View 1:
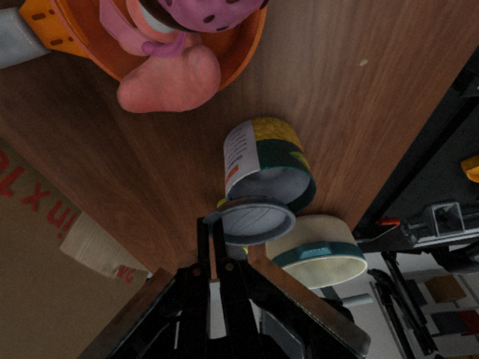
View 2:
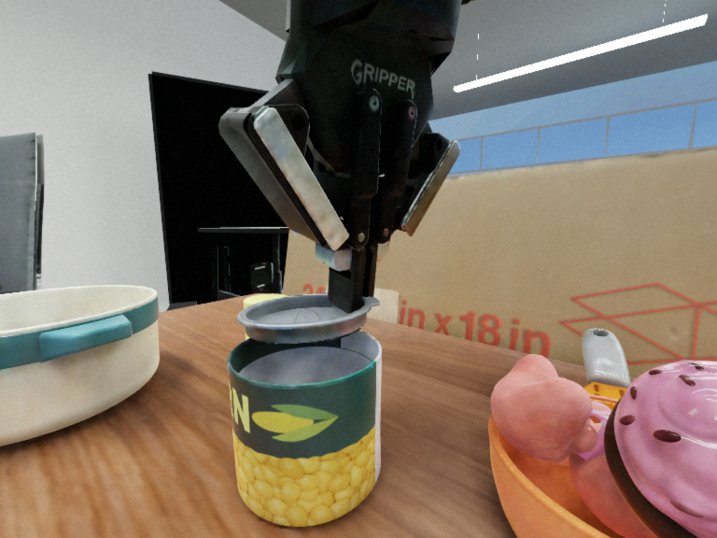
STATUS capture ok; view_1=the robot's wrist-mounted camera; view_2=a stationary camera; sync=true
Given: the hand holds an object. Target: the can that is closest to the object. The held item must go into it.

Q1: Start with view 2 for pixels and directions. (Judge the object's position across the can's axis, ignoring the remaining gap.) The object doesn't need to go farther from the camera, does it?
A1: No, it doesn't.
